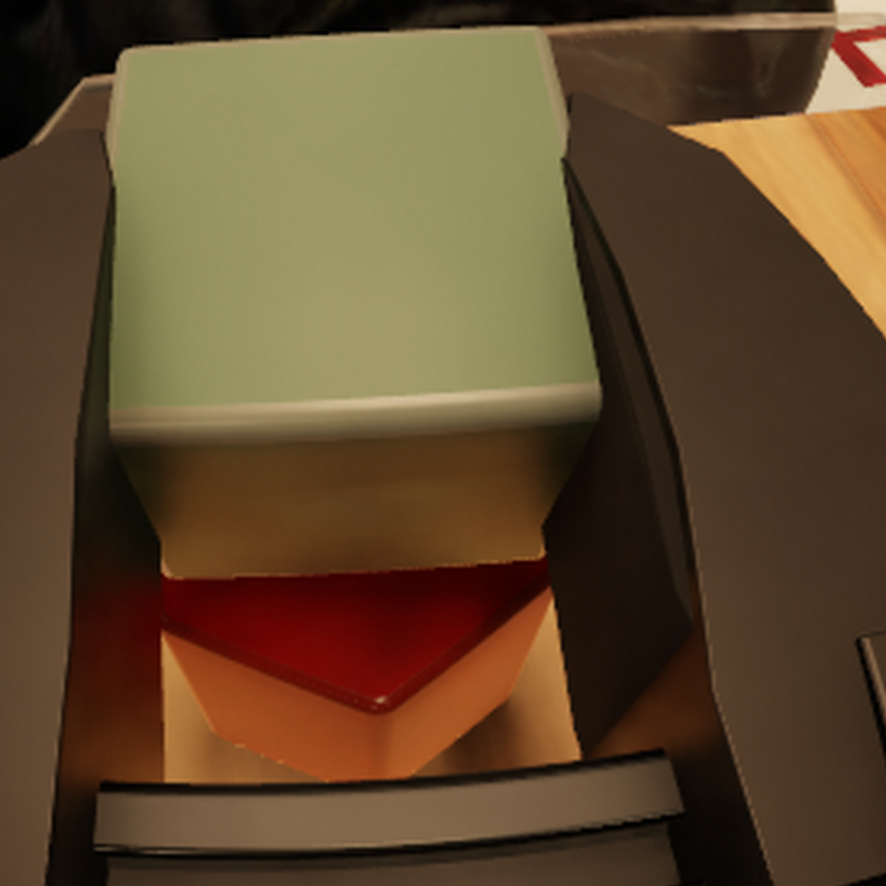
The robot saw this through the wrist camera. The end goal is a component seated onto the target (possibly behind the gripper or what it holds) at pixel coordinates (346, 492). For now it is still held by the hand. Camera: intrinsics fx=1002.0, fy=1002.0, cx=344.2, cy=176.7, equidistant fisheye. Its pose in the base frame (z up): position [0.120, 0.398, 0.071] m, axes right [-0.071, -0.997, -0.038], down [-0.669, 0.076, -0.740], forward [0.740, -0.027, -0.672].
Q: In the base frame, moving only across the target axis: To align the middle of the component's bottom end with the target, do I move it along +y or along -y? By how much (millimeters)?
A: 0.6 mm +y
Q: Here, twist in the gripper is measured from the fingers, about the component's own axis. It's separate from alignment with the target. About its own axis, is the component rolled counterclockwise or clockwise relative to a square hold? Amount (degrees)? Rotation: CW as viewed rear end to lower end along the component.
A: 0 degrees
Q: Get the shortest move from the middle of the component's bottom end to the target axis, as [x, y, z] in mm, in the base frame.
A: [-0.3, 0.6, 0.0]
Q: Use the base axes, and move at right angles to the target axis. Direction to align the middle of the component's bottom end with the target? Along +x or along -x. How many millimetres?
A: 0.3 mm -x
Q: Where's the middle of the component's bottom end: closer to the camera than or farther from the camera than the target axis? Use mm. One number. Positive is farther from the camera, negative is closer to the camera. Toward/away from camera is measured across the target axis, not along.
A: 0.3
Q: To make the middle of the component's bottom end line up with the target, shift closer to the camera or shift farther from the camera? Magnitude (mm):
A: 0.3 mm closer
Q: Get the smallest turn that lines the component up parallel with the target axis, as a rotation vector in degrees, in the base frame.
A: [0, 9, 0]
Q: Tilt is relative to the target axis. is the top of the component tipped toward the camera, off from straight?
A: yes
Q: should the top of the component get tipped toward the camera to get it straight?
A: no
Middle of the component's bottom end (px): x=346, y=406
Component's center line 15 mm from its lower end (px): x=340, y=313
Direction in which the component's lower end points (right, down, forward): [0.03, 0.62, 0.78]
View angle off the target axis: 30 degrees
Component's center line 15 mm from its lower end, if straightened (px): x=339, y=285
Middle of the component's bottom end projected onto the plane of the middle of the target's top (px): x=352, y=489
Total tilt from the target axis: 9 degrees
